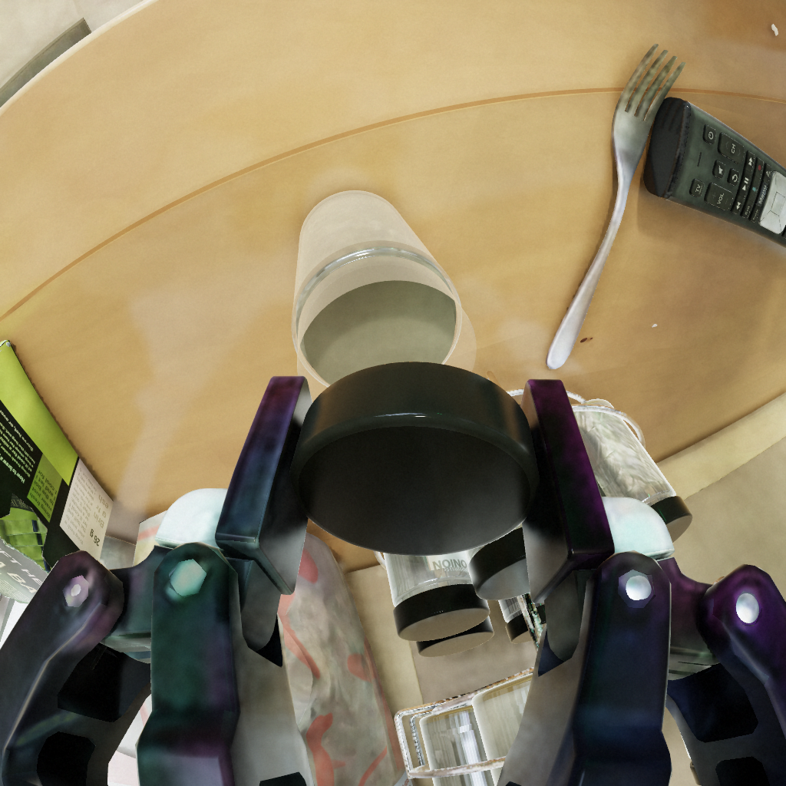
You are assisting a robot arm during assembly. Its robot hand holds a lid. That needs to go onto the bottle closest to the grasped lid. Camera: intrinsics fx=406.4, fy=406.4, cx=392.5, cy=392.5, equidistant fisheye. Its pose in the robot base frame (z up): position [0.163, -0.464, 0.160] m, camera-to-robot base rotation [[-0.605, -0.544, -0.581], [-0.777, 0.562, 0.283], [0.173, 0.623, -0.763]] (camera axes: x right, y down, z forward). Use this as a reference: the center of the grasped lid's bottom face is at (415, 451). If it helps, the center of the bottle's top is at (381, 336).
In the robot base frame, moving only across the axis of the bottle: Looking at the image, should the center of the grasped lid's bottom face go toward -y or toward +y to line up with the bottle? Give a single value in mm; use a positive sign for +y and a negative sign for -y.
-3.4
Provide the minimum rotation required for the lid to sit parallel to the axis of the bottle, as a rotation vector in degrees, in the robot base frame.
[13, -6, 0]
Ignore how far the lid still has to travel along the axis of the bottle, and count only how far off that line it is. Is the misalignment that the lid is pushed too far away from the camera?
Yes
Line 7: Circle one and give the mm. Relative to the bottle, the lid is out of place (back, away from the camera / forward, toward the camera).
Back, away from the camera, 8.7 mm
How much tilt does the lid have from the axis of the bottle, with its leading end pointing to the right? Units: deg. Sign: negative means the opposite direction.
14
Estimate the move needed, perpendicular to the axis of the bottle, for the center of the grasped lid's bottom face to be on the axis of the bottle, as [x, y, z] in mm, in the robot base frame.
[7.9, -3.4, 0.0]
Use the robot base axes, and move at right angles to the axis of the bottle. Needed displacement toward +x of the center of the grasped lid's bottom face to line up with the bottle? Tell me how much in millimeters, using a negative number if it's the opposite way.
7.9
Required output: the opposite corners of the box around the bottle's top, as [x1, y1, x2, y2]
[304, 265, 454, 396]
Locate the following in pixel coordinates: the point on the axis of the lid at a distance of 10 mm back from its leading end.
(413, 494)
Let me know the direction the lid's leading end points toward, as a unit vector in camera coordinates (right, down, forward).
[0.07, -0.67, 0.74]
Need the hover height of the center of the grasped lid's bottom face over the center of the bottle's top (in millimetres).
30.1 mm
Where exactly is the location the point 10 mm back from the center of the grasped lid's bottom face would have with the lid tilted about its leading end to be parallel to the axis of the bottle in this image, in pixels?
(427, 491)
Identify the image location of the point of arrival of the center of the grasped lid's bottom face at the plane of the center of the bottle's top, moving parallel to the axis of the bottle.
(390, 364)
